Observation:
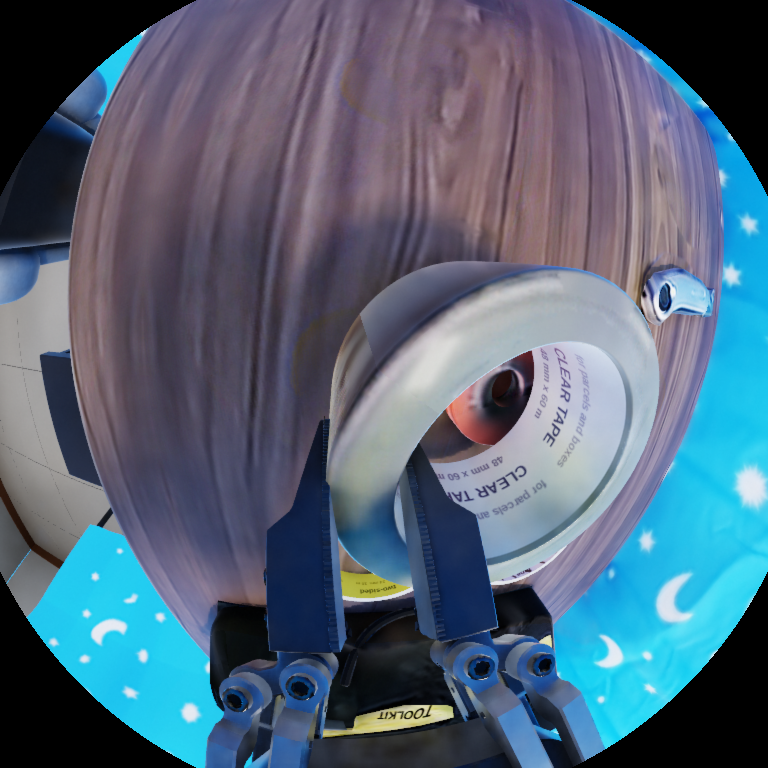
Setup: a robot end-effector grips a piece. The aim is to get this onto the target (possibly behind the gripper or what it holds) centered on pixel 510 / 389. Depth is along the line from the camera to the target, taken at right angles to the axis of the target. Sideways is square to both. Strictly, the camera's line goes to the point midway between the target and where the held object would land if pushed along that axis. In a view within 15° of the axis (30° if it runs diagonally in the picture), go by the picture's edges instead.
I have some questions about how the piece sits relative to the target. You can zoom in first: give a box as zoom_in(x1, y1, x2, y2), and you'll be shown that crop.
zoom_in(240, 130, 620, 510)
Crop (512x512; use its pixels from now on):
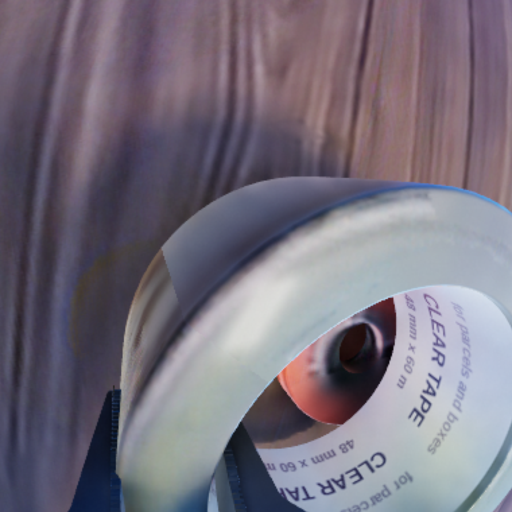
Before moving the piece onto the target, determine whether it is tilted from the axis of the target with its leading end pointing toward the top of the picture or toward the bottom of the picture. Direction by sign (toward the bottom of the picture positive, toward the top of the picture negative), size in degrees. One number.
-3
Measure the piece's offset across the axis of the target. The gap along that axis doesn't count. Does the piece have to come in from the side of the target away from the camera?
No
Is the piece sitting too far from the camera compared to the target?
No
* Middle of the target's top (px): (363, 350)
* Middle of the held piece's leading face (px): (297, 352)
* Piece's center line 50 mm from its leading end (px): (369, 438)
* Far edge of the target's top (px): (408, 389)
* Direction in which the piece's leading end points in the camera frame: [-0.13, -0.39, 0.91]
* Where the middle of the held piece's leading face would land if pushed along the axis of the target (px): (288, 344)
